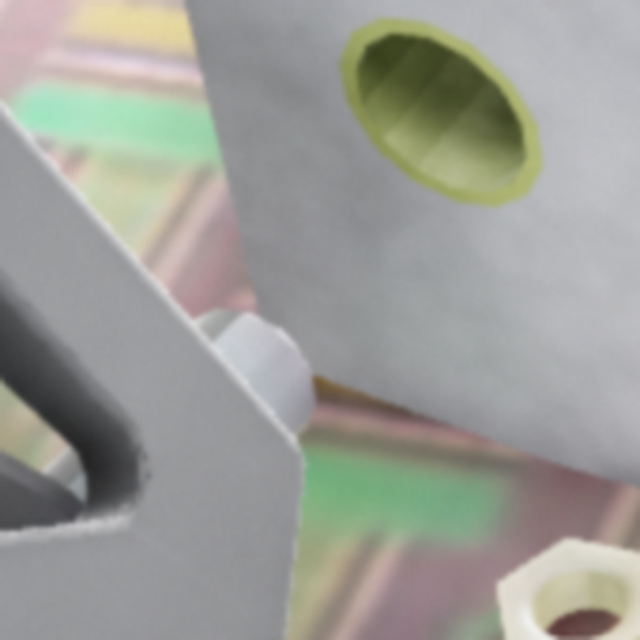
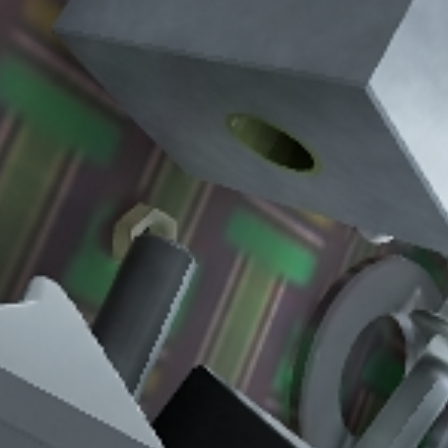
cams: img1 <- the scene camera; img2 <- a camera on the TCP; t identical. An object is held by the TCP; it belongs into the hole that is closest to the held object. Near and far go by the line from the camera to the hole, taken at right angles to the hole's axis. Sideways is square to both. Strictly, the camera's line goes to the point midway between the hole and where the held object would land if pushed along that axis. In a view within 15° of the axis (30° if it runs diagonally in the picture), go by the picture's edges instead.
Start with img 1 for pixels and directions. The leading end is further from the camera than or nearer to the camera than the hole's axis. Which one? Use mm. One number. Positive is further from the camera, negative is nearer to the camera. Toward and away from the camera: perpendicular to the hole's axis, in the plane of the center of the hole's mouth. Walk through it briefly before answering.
Img 1: leading end at [262, 362], hole at [440, 114]
Img 2: leading end at [167, 245], hole at [272, 144]
Let g be the gap along the axis, d the offset away from img 1's camera, and s the offset to the right in img 1
s ≈ 1.5 mm
In img 1 it looks 20.7 mm out along the axis: 0.8 g + 0.6 d = 20.7
In img 2 it looks -6.1 mm across the axis (right is positive): -1.0 d + 0.06 s = -6.1
Solving: g = 21.2 mm, d = 6.2 mm
=> 6.2
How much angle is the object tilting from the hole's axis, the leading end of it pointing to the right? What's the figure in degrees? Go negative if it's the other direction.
4
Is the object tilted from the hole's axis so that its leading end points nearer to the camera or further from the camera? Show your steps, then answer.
If it were straight, the object would be seen about 59° from end-on
It's seen about 53° from end-on
Its tail end leans 59 - 53 = 6° nearer to the camera, so its leading end points further from the camera
=> Further
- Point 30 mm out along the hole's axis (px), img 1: [203, 398]
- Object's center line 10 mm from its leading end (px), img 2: [139, 307]
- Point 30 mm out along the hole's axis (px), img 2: [174, 318]
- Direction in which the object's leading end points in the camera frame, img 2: [0.42, -0.82, 0.39]
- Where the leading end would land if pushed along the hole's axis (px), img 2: [235, 128]
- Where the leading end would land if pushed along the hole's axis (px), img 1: [422, 168]
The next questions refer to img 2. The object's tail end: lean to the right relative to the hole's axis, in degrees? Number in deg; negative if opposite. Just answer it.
6
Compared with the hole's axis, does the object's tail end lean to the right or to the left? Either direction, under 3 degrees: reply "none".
Right
